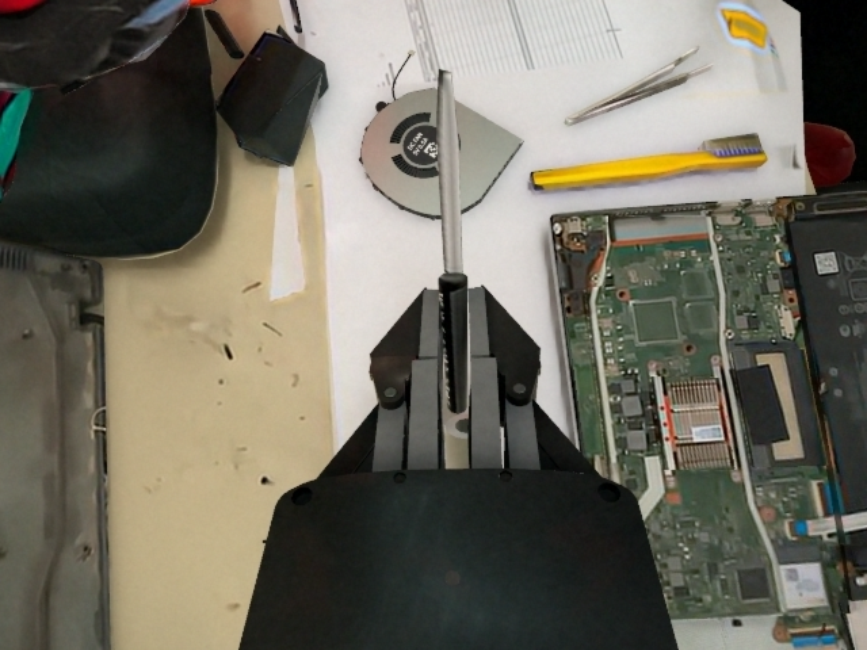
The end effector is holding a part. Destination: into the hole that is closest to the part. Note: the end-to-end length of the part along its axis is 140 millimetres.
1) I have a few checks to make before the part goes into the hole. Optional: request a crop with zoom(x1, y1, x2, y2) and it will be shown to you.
zoom(410, 280, 590, 460)
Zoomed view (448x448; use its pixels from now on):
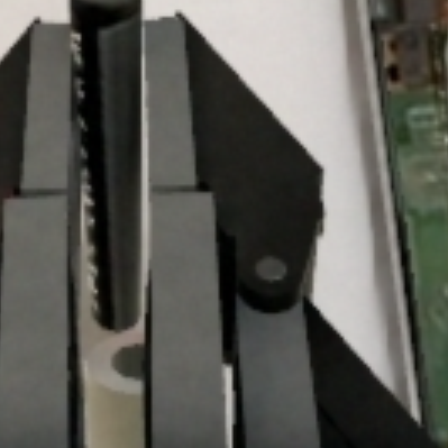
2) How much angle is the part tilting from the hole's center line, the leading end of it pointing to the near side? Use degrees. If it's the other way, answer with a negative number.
-18
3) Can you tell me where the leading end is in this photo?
[115, 309]
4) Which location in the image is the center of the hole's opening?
[139, 361]
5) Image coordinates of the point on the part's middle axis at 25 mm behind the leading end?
[111, 213]
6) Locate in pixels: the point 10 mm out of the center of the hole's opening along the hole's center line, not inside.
[138, 316]
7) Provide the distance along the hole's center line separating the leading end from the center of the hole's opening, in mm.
13.2
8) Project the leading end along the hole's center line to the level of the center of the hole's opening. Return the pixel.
[118, 370]
